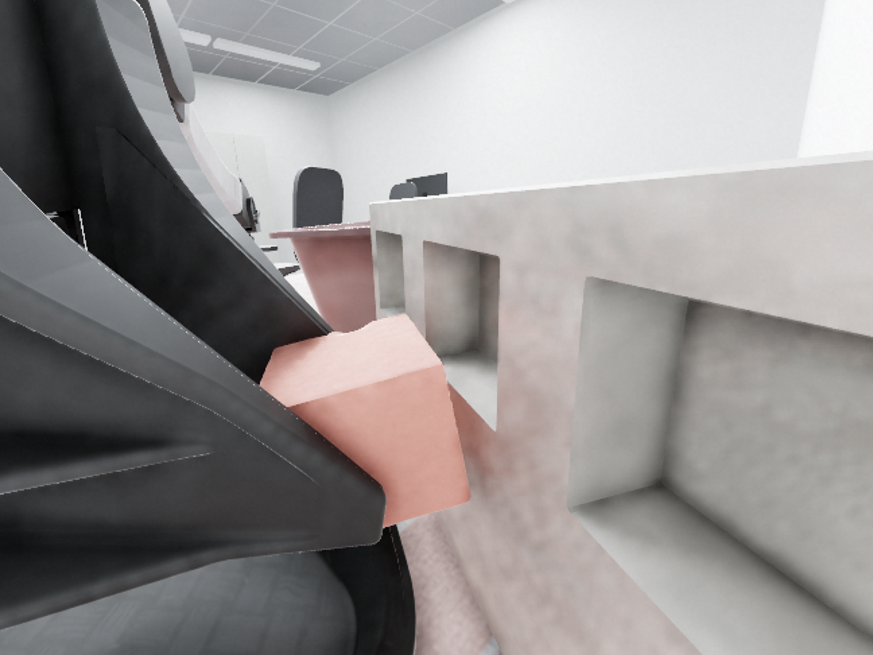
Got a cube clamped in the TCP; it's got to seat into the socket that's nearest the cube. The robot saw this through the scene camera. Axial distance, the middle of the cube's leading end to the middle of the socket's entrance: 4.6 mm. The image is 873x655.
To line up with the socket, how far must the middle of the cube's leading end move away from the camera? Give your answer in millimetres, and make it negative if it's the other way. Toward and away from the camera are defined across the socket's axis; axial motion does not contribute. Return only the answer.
-8
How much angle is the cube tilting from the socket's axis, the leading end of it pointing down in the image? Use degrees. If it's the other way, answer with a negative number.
-6
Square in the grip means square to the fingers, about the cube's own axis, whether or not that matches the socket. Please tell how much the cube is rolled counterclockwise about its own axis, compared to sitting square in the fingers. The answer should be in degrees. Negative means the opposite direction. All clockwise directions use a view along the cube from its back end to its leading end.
5
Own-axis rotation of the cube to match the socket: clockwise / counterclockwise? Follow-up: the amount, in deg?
Clockwise, 1°
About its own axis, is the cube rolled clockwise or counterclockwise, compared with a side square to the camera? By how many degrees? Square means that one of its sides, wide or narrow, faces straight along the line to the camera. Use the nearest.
Clockwise, 32°
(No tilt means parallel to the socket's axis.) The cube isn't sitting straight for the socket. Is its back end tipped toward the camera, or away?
Away
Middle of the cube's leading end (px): [435, 392]
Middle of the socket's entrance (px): [453, 320]
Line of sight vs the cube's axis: 82°
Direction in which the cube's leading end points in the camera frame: [0.97, -0.26, 0.05]
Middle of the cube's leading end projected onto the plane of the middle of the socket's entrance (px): [453, 389]
